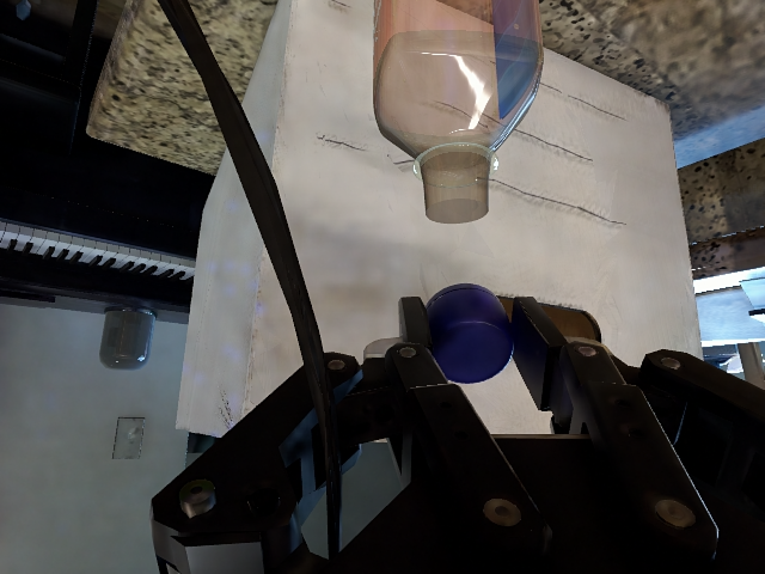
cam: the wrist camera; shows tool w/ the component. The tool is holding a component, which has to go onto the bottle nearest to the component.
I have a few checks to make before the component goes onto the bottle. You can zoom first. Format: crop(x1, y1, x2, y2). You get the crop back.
crop(310, 140, 600, 430)
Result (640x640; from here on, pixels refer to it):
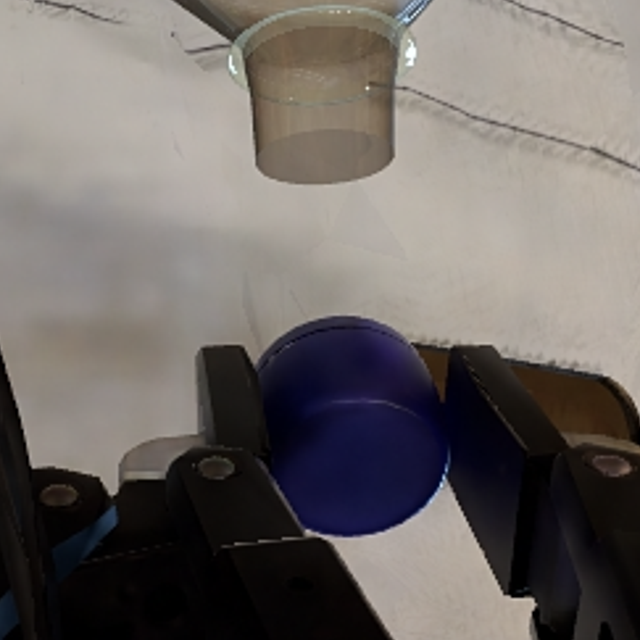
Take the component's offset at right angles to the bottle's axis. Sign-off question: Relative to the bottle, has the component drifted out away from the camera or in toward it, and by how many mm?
Out away from the camera, 10.9 mm
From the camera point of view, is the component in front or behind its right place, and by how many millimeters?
Behind, 10.9 mm
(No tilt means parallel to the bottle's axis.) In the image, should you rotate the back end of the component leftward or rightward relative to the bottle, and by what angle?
Leftward, 7°
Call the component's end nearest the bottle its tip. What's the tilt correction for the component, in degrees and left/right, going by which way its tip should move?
7° right
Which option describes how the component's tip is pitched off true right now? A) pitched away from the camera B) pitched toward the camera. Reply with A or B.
A
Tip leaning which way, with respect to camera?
Away from the camera.
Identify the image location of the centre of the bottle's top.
[324, 159]
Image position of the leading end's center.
[335, 389]
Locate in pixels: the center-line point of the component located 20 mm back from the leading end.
[354, 463]
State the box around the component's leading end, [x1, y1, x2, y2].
[247, 313, 425, 458]
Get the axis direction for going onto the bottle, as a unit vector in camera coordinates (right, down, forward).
[0.01, -0.96, 0.27]
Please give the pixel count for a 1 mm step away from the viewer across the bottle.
2.4
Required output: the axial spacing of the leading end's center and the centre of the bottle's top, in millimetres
37.0 mm
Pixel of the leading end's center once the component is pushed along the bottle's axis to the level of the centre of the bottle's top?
[328, 184]
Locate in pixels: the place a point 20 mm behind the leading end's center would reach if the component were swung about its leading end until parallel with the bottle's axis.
[340, 509]
